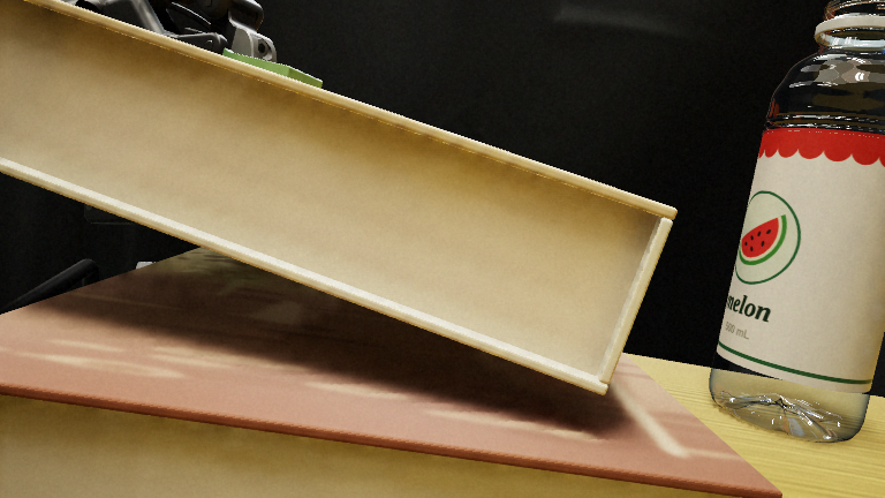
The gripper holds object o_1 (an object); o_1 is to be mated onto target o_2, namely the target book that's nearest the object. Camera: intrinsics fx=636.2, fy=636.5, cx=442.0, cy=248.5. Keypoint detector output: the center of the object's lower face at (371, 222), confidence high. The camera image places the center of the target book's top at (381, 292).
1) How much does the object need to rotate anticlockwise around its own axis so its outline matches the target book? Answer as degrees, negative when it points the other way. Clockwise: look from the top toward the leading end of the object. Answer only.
10
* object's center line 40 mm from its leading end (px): (402, 126)

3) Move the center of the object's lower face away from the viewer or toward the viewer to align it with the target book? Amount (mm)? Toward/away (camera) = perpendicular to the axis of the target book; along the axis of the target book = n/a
Unclear from this view: probably between 16 mm toward and 6 mm toward. I'd look again from closer, or from another side.

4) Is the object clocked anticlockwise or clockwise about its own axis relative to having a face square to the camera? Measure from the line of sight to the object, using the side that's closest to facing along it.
clockwise
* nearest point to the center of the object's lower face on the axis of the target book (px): (391, 227)

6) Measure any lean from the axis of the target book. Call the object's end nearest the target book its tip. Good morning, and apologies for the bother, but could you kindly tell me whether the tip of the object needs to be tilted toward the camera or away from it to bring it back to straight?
Toward

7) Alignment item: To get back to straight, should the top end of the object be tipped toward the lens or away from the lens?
The top end should be tipped 3° away from the lens.
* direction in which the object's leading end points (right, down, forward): [-0.32, 0.94, 0.15]

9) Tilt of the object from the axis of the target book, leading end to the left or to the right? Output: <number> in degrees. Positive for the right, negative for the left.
-9
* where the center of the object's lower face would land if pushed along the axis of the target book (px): (362, 285)
